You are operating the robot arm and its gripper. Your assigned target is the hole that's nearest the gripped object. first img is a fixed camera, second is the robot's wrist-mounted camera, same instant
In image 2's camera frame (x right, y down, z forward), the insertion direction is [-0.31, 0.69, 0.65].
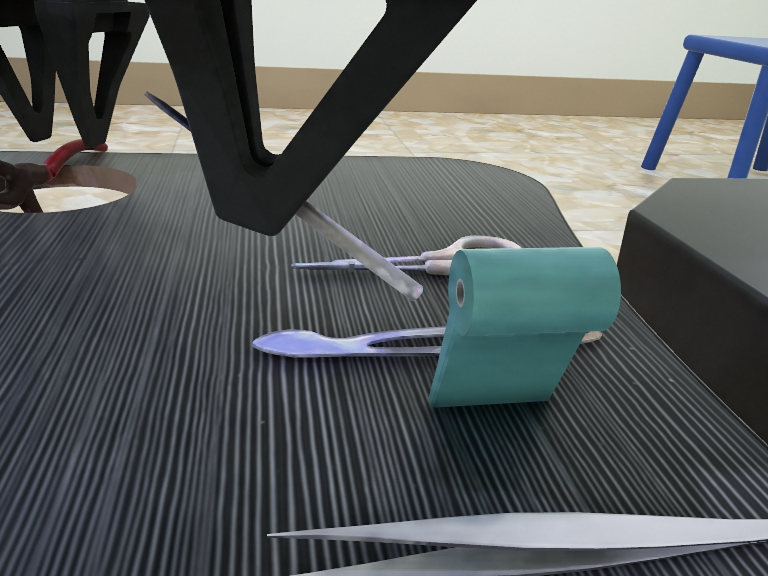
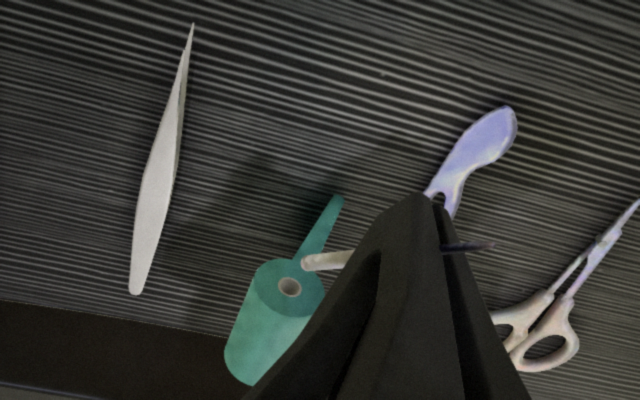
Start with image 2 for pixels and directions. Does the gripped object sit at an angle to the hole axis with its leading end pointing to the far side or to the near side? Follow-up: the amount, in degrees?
Far side, 31°
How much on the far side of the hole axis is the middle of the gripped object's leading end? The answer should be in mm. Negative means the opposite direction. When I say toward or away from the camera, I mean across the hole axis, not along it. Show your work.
Image 2: leading end at (307, 263), hole at (289, 286)
Image 1: leading end at (418, 294), hole at (460, 292)
Let g be the gap along the axis, d the offset away from image 2's camera, and s the offset to the right in image 2
s ≈ 1.4 mm
In image 2 it looks 7.5 mm out along the axis: 0.67 g + 0.74 d = 7.5
In image 1 it looks 9.6 mm out along the axis: 0.96 g + 0.2 d + 0.21 s = 9.6
Solving: g = 9.3 mm, d = 1.7 mm
Answer: 1.7
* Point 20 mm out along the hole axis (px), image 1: (375, 295)
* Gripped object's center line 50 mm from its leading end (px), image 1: (238, 162)
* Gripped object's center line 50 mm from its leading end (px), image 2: (414, 252)
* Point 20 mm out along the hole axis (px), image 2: (312, 238)
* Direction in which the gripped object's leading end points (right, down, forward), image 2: [-0.44, 0.13, 0.89]
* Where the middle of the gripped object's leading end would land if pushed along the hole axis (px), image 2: (296, 285)
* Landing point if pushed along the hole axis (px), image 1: (457, 293)
